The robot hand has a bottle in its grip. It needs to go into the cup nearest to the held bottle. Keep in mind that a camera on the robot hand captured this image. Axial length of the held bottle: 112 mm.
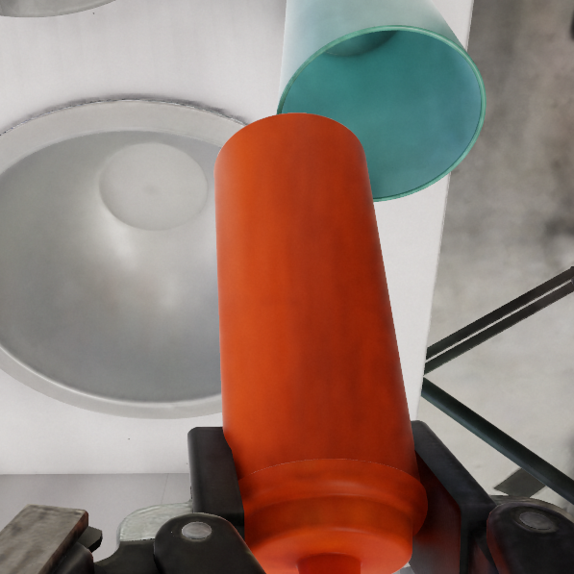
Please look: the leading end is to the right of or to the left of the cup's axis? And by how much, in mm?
left, 22.0 mm

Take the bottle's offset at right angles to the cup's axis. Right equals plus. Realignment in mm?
22.0 mm

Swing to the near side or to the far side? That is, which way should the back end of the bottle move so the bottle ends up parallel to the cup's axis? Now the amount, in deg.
near side, 10.2°

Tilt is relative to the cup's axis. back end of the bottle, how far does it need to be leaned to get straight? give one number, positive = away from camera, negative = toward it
-10.2°

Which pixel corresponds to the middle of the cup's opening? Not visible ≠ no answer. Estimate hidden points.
(378, 121)

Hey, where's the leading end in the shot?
(288, 166)

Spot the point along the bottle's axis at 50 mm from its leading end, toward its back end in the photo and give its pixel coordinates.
(306, 346)

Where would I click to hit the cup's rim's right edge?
(482, 101)

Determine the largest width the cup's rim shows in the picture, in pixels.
205 px

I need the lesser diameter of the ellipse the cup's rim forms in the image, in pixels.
163 px

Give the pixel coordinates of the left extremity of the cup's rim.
(281, 139)

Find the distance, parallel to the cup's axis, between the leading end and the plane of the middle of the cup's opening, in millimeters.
11.8 mm

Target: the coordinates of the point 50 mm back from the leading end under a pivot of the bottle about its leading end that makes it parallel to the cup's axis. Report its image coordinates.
(301, 317)

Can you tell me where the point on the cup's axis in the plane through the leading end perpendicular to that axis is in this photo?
(385, 149)

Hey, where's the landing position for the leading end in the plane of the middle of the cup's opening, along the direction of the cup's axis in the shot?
(286, 138)
